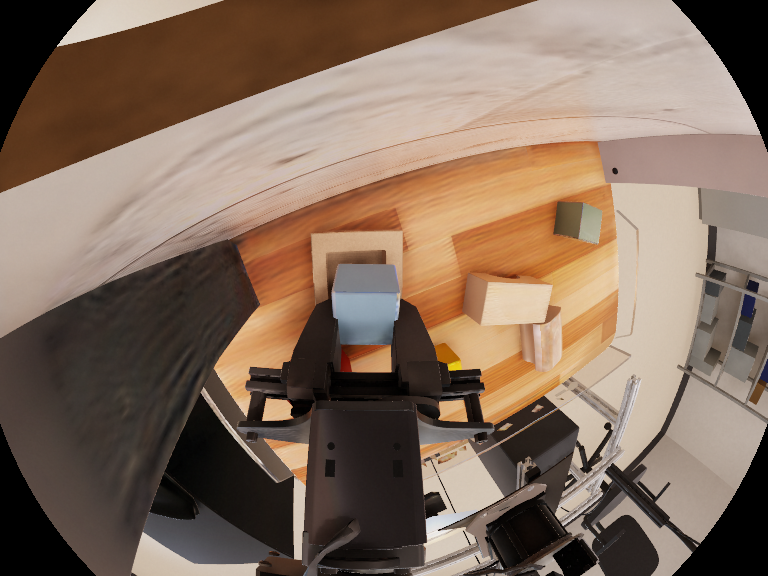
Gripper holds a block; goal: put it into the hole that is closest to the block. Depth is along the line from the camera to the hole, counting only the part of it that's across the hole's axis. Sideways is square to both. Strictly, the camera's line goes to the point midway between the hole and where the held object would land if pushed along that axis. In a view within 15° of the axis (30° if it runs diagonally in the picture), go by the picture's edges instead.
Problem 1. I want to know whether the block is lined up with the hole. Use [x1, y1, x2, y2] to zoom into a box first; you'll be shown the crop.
[300, 210, 420, 330]
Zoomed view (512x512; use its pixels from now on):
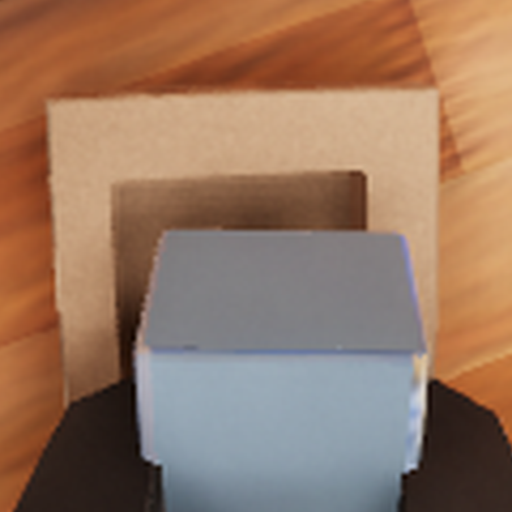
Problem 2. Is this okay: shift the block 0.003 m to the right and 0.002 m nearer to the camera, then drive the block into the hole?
No. That move goes the wrong way. Swing the block's rear end 14.1 degrees to the right and 9.4 degrees nearer to the camera, pivoting on its leading end. Move the block 0.003 m to the left and 0.002 m nearer to the camera. Then slide it straight in.
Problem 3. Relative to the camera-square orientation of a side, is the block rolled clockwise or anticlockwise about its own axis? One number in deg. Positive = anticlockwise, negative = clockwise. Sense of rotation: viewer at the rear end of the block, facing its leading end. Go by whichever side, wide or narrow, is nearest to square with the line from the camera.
0.1
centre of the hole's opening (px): (243, 300)
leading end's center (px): (282, 334)
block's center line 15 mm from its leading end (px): (282, 399)
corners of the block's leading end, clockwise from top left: (161, 226), (407, 229), (393, 432), (170, 429)
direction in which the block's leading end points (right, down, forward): [-0.05, -0.50, 0.87]
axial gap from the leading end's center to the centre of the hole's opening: 0.015 m
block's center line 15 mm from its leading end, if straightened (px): (302, 369)
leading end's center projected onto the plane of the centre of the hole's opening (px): (266, 305)
